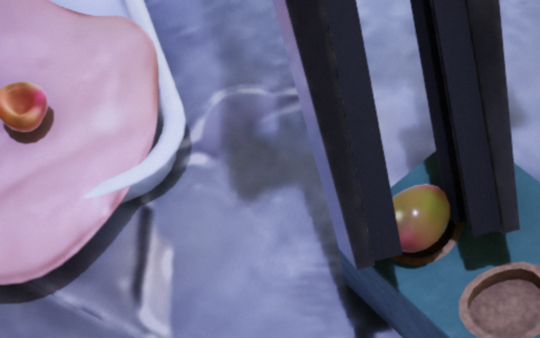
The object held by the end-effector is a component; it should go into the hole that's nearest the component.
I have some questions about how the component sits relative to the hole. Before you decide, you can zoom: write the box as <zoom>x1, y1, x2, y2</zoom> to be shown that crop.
<zoom>340, 130, 520, 310</zoom>
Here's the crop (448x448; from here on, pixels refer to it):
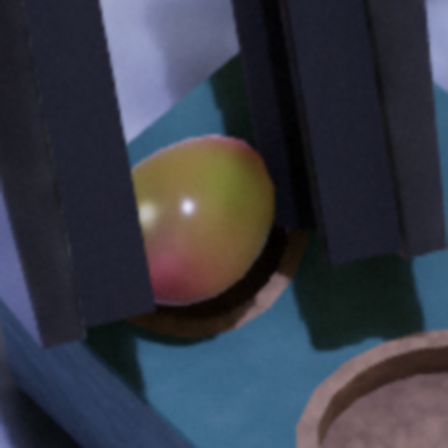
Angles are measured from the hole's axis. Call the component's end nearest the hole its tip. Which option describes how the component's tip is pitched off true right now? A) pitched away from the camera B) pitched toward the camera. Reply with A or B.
A
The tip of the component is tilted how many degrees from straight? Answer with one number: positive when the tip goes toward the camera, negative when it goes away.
-6°
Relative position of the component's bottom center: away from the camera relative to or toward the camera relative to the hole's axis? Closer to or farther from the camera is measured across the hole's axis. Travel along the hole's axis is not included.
Toward
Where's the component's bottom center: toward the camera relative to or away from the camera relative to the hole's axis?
Toward
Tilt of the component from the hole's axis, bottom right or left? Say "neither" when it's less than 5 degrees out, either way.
Right
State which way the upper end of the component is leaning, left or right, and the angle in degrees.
Left, 8 degrees
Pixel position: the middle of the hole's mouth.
[199, 237]
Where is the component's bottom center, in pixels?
[190, 226]
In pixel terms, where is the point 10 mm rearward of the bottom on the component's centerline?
[174, 186]
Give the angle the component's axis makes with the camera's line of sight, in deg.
26 degrees
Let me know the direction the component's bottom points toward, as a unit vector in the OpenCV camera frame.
[0.29, 0.46, 0.84]
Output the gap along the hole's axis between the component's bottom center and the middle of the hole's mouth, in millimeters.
11 mm
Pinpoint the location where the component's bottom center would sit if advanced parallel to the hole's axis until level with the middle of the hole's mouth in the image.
[194, 278]
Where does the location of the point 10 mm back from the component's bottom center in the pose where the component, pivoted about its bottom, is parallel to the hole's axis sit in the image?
[187, 176]
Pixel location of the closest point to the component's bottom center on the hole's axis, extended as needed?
[195, 185]
